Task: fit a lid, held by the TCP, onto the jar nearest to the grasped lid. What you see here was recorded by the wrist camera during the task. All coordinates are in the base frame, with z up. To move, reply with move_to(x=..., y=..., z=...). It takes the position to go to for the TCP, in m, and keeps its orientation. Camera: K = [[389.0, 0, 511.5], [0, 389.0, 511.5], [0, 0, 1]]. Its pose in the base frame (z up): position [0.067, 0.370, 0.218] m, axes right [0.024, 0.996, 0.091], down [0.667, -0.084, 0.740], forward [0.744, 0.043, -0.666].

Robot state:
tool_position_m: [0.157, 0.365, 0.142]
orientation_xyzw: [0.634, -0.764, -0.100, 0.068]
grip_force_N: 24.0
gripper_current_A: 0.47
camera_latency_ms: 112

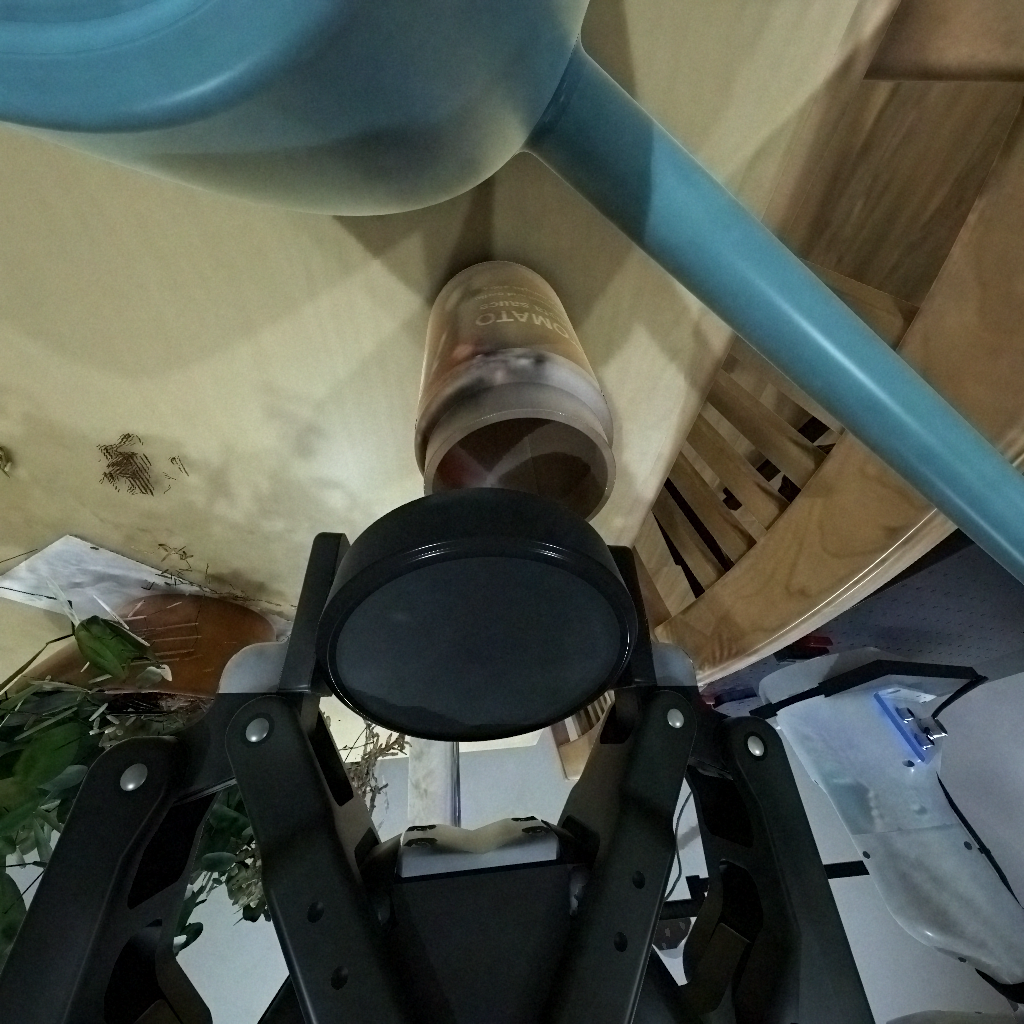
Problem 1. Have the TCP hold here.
move_to(x=0.157, y=0.365, z=0.142)
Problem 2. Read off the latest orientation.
[0.634, -0.764, -0.100, 0.068]
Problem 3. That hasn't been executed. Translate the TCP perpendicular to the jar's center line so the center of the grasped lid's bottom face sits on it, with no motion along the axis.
move_to(x=0.158, y=0.380, z=0.142)
